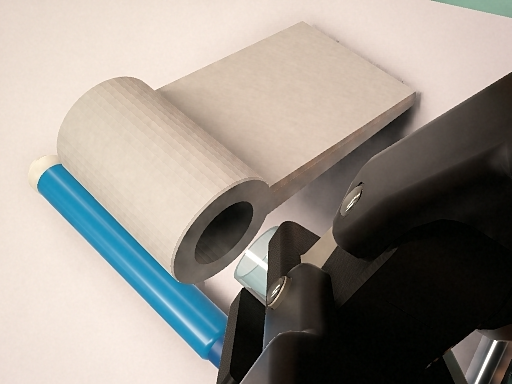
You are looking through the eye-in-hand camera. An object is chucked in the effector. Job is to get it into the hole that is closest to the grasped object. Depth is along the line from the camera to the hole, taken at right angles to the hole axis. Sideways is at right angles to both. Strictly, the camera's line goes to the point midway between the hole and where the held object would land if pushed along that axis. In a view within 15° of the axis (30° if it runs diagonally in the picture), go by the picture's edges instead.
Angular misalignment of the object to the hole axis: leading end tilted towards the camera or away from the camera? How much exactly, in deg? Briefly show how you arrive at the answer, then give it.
Leading end at (257, 252)
10 mm back along its center line: (290, 281)
If it were straight, that would be at (289, 281)
The difference has a component of 1.4 px away from the camera
At about 1.41 px/mm, that's 1.4 / 1.41 = 1.0 mm
Its rear end leans asin(1.0 / 10) = 6° that way, so its leading end points towards the camera
So: 6 deg towards
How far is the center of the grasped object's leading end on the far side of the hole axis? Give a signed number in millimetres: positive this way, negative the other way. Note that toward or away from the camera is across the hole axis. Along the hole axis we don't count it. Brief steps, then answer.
Leading end at (257, 252), hole at (224, 233)
Gap along the axis ≈ 4.2 mm
Pushed straight in, it lands at (245, 241)
Its miss has a component of 20.5 px away from the camera
Scale that way ≈ 1.87 px/mm
Offset = 20.5 / 1.87 = 11.0 mm
So: 11.0
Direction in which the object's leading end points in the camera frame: [-0.73, -0.59, 0.34]
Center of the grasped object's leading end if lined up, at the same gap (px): (238, 245)
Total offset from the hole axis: 11.1 mm
